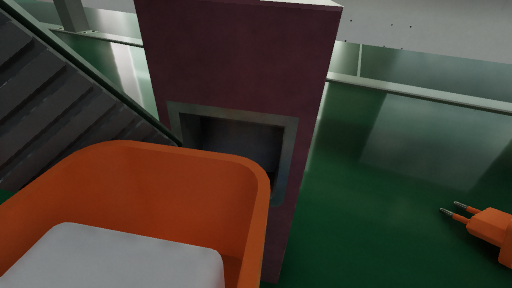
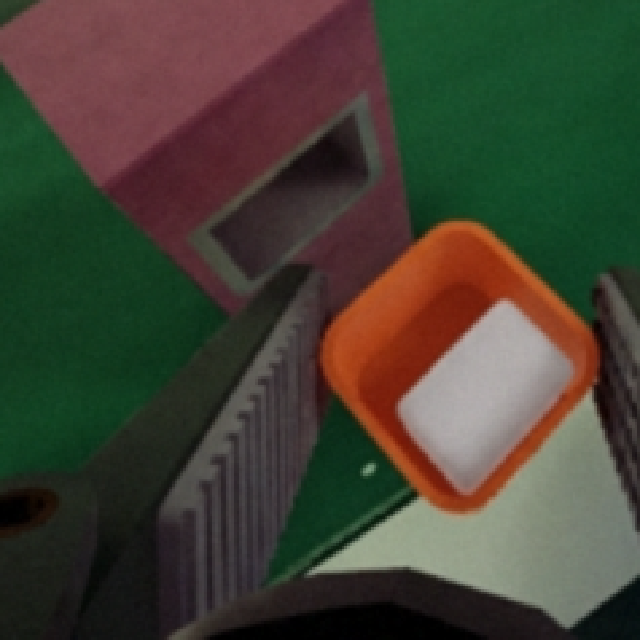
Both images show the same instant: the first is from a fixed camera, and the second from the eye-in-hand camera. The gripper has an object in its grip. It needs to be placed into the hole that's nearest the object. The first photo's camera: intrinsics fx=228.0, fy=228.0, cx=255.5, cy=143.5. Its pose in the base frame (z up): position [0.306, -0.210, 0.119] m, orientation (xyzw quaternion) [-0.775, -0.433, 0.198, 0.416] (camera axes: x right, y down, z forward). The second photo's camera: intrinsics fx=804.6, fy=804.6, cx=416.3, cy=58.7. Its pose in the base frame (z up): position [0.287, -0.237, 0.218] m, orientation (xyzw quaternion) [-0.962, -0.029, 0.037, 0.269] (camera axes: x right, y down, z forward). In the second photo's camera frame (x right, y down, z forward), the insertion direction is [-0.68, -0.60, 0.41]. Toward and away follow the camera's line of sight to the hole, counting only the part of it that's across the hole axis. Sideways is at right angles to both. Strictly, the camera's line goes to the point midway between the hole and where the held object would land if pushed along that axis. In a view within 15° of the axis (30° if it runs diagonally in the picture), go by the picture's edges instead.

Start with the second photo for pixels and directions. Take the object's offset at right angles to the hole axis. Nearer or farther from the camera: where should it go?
farther

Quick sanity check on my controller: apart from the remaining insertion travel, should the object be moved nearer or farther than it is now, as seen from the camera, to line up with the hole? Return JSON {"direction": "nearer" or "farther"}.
{"direction": "farther"}

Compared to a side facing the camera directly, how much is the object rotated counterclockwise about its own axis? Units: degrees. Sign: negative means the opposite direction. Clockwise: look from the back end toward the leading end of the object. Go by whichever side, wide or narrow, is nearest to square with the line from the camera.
-6

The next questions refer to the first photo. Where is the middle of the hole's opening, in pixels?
(231, 160)

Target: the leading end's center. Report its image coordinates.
(192, 207)

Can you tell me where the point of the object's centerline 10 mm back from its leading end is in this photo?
(170, 250)

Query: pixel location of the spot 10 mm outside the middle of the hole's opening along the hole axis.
(222, 180)

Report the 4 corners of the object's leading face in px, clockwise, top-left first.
(109, 137), (259, 158), (252, 257), (149, 238)

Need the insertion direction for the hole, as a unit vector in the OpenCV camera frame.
[0.16, -0.56, 0.81]

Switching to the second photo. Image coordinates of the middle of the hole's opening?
(299, 202)

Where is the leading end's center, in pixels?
(392, 299)

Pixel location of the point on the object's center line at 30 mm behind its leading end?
(521, 439)

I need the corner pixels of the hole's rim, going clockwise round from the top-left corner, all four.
(207, 230), (353, 110), (371, 180), (251, 284)

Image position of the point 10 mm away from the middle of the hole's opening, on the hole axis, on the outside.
(331, 237)

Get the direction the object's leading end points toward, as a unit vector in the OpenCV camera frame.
[-0.68, -0.61, 0.41]

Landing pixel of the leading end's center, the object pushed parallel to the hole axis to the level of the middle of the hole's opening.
(286, 183)

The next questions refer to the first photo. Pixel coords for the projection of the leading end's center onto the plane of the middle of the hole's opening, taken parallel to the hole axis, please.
(228, 134)

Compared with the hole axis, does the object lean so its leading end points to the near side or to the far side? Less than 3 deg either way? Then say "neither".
neither
